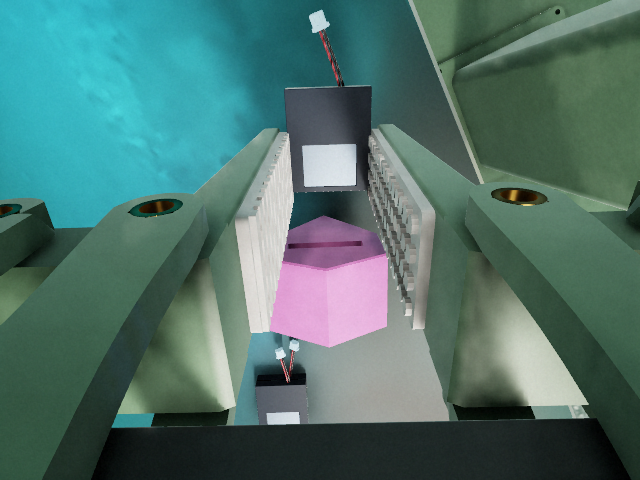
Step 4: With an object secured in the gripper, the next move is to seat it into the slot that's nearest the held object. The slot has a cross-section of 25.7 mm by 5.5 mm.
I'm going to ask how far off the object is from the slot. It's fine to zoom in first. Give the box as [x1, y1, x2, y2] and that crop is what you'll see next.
[130, 0, 520, 390]
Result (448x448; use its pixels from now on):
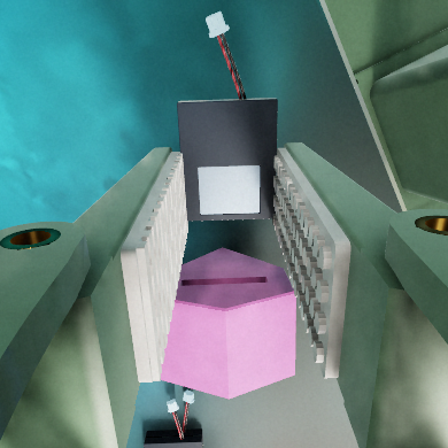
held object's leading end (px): (230, 217)
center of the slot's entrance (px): (224, 281)
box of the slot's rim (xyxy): [180, 276, 268, 285]
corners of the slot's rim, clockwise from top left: (181, 279), (266, 276), (268, 282), (180, 285)
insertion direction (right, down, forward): [0.04, 0.95, 0.30]
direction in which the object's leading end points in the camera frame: [0.04, 0.90, 0.44]
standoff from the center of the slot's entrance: 20 mm
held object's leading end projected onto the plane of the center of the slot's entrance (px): (232, 284)
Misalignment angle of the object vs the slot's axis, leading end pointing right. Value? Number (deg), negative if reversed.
0
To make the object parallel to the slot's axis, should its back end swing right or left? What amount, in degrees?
0°
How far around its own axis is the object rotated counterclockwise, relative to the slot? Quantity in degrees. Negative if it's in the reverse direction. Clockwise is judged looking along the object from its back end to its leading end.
-2
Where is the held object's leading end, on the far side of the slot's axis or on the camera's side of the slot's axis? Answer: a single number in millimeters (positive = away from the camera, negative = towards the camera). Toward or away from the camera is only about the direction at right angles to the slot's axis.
-3
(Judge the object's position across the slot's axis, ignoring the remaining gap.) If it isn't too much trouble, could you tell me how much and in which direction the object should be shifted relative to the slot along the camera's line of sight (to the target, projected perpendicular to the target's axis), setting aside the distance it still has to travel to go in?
3 mm away from the camera
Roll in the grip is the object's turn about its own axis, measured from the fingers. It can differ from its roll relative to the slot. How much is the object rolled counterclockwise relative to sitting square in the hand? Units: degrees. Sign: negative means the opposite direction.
-1
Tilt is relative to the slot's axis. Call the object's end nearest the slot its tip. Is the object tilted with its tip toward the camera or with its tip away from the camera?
It's tilted 9° with its tip away from the camera.
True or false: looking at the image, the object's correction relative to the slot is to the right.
False
